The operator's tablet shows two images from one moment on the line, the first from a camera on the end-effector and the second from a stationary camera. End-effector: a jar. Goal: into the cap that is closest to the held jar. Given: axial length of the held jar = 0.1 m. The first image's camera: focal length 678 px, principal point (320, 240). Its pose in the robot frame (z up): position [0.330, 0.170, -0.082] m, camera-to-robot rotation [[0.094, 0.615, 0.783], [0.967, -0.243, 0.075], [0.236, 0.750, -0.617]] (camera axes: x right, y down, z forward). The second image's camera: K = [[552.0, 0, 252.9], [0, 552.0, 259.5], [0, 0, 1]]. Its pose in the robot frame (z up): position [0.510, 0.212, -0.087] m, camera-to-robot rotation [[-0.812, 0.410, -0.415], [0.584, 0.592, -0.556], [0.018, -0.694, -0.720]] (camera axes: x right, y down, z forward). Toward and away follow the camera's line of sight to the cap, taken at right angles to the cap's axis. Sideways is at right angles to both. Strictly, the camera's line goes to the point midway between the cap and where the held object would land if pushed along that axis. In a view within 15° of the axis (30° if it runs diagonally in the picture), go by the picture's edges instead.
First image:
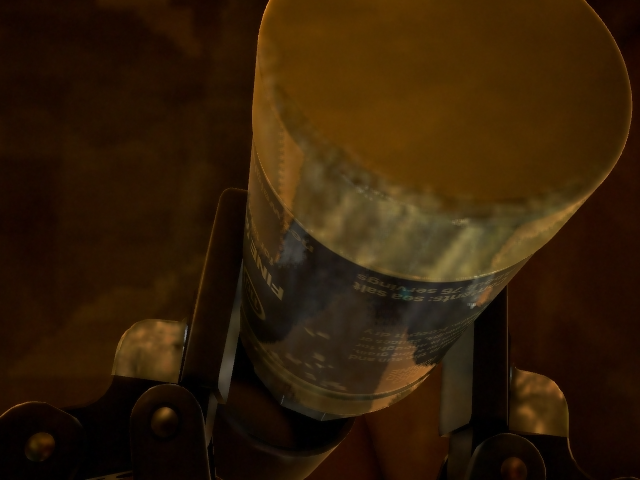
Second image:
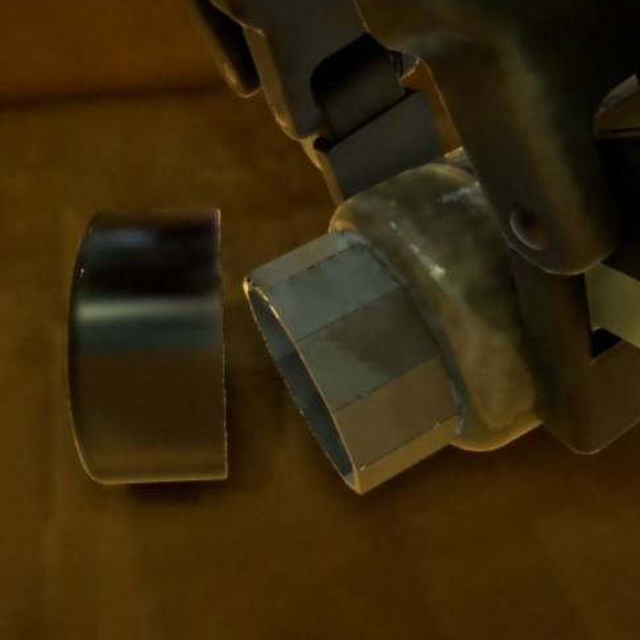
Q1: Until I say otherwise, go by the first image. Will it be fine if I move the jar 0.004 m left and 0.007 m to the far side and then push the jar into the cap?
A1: Not yet. That move goes the wrong way. Tilt the jar's tail end 6 degrees right and 24 degrees to the far side, pivoting on its leading end. Move the jar 0.004 m left and 0.007 m to the near side. Then push it straight in.
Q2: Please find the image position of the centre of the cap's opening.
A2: (282, 373)
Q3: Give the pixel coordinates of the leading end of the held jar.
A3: (327, 342)
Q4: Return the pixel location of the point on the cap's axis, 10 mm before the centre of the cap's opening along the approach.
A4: (299, 351)
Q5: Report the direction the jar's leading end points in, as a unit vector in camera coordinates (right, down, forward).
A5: [-0.13, 0.47, 0.87]
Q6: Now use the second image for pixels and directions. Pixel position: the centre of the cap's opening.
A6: (223, 338)
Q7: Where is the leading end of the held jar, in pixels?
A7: (296, 380)
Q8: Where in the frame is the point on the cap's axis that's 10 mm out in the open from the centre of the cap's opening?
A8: (282, 336)
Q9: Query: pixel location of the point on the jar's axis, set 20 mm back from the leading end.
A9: (401, 324)
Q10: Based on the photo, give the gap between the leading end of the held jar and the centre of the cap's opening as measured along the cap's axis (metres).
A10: 0.012
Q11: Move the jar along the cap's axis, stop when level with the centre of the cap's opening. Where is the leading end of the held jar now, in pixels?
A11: (224, 383)
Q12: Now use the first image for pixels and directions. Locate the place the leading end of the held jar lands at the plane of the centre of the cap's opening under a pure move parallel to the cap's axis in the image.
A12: (307, 368)
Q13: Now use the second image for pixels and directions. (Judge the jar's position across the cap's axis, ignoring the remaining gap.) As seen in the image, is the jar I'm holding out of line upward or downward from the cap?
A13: downward
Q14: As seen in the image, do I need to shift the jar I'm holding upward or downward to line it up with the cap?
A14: upward
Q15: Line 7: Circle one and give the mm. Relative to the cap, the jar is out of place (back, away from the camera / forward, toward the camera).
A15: Forward, toward the camera, 3 mm
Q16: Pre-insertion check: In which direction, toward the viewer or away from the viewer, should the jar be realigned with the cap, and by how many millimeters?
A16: Away from the viewer, 3 mm
